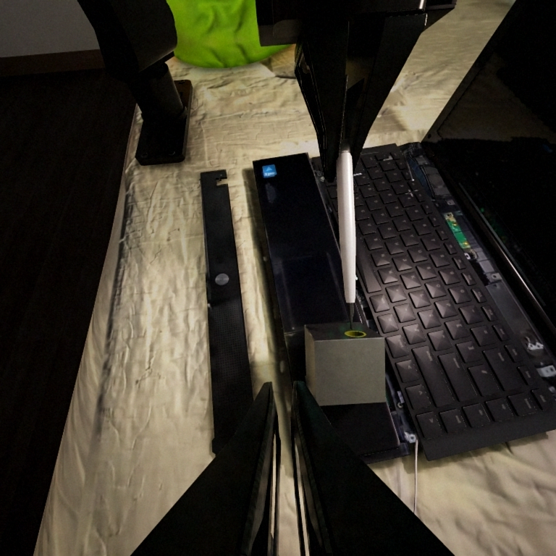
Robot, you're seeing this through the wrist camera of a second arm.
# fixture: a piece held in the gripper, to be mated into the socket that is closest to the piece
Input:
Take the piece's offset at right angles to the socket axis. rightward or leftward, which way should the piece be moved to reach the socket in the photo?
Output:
rightward
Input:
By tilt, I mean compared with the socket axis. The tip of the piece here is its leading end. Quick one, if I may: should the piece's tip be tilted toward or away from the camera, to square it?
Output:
Away
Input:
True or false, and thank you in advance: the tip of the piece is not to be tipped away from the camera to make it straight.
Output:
False
